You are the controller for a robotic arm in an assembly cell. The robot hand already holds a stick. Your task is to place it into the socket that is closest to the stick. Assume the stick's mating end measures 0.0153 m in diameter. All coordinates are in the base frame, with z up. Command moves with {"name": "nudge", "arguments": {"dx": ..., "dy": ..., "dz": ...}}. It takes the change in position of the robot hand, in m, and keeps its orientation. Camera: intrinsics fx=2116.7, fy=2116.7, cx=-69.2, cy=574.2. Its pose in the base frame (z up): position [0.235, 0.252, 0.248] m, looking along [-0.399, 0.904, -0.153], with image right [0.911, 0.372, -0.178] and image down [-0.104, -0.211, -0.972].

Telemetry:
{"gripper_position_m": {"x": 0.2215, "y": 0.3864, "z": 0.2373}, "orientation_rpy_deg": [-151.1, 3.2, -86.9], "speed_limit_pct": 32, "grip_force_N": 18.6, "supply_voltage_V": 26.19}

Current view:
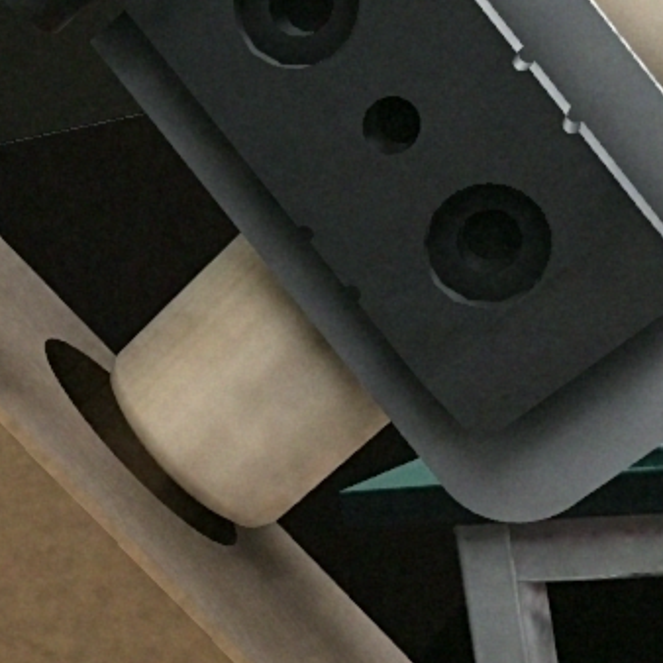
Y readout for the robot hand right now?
0.3864

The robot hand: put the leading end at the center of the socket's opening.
{"name": "nudge", "arguments": {"dx": -0.0031, "dy": 0.0015, "dz": 0.0008}}
